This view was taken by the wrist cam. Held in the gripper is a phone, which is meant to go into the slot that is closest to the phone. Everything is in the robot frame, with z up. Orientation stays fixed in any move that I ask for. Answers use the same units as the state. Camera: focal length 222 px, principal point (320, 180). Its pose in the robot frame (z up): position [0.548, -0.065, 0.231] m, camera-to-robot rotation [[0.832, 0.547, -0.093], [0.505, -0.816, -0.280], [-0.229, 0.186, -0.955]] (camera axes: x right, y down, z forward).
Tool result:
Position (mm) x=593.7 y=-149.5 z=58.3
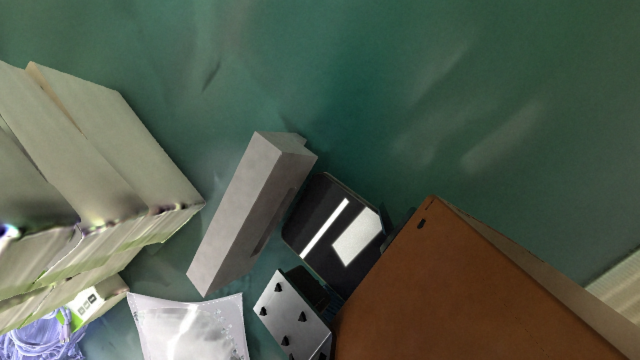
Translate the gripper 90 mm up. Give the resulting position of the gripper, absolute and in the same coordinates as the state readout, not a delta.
x=593.7 y=-149.5 z=148.3
